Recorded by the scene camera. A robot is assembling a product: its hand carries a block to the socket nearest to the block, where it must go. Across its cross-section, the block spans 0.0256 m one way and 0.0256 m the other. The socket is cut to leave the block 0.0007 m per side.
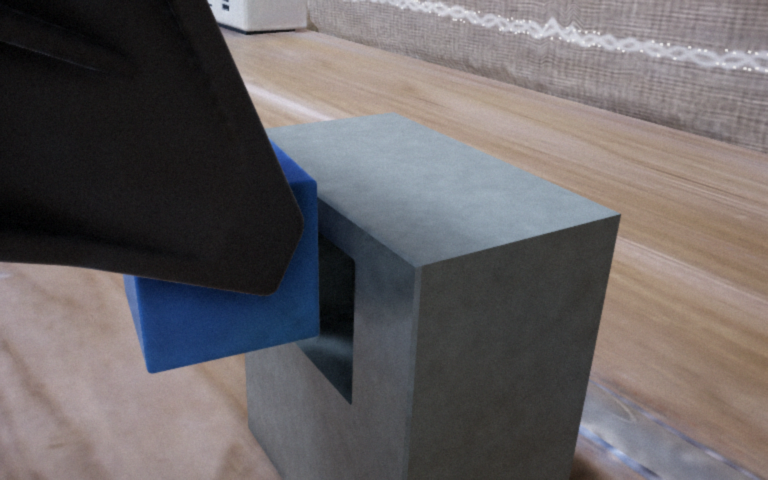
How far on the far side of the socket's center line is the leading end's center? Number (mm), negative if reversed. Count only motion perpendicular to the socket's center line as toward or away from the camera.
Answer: -7
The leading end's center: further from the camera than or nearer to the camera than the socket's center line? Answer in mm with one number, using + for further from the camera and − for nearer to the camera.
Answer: -7
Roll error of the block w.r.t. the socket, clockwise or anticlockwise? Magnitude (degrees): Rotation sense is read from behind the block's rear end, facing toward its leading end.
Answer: Anticlockwise, 1°
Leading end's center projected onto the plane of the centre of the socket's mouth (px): (315, 225)
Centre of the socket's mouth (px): (314, 299)
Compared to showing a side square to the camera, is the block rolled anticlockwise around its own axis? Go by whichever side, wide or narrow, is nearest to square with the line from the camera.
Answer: No
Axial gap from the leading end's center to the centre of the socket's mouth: 4 mm
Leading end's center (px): (292, 230)
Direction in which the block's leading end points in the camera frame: [0.91, -0.16, 0.39]
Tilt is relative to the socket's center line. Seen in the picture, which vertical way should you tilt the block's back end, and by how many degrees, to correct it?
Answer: Down, 3°
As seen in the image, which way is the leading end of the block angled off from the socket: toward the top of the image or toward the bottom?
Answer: bottom
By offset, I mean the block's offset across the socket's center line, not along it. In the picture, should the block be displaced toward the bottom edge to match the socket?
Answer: Yes
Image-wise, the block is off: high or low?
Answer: High
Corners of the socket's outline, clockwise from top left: (279, 200), (355, 260), (351, 406), (282, 329)
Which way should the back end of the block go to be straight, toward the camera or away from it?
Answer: Toward the camera, by 6°.
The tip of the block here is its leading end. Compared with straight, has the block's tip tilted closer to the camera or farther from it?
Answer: Closer to the camera.
